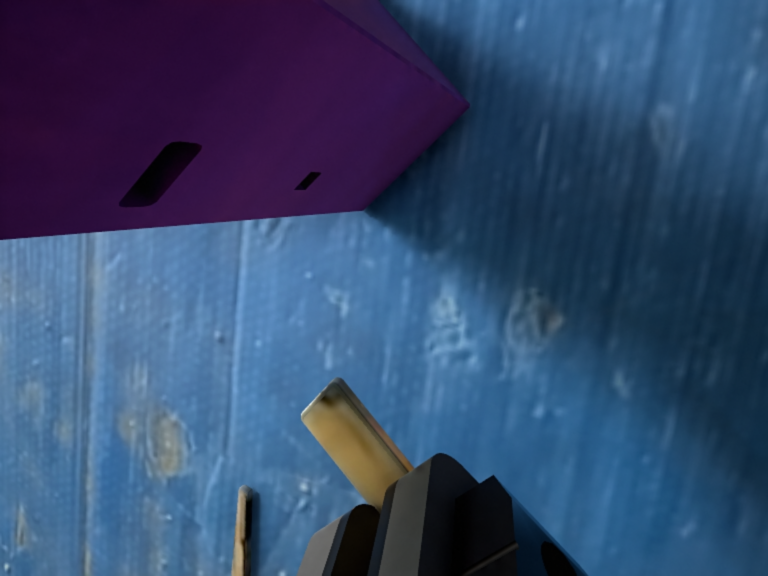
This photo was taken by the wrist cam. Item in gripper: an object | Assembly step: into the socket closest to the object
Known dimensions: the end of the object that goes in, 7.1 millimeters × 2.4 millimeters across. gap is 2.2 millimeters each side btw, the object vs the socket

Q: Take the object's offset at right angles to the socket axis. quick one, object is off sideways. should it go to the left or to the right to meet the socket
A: to the right

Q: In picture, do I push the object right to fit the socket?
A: Yes

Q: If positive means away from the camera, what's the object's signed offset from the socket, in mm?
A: +2.1 mm

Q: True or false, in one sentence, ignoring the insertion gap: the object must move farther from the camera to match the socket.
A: False, it must not move farther from the camera.

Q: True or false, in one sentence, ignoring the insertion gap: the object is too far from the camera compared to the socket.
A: True, it is too far from the camera.

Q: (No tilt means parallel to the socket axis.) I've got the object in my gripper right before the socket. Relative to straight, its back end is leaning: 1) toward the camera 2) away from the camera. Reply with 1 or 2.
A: 2
